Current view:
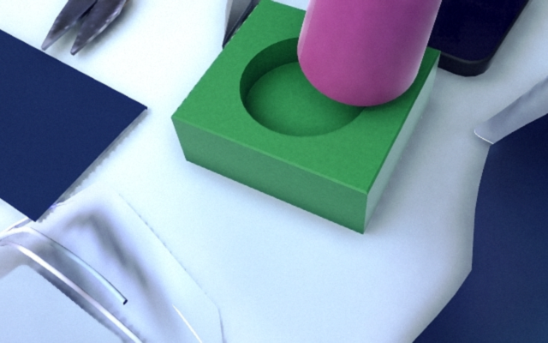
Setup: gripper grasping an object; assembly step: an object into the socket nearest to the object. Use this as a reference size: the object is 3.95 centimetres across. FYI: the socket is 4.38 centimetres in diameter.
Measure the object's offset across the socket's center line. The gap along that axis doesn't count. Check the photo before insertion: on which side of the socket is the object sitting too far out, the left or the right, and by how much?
The right, 17.3 mm

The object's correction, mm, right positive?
-17.3 mm

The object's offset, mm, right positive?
17.3 mm

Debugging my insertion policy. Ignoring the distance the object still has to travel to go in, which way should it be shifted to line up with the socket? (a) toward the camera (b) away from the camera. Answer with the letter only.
a

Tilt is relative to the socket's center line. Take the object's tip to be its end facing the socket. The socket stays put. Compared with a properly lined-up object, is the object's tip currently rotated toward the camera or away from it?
The tip is rotated 10° away from the camera.

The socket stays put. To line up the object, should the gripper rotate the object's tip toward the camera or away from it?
Rotate the tip 10° toward the camera.

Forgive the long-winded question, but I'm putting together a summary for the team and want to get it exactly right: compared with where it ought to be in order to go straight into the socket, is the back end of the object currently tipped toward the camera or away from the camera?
Toward

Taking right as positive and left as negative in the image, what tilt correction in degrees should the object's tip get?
7°
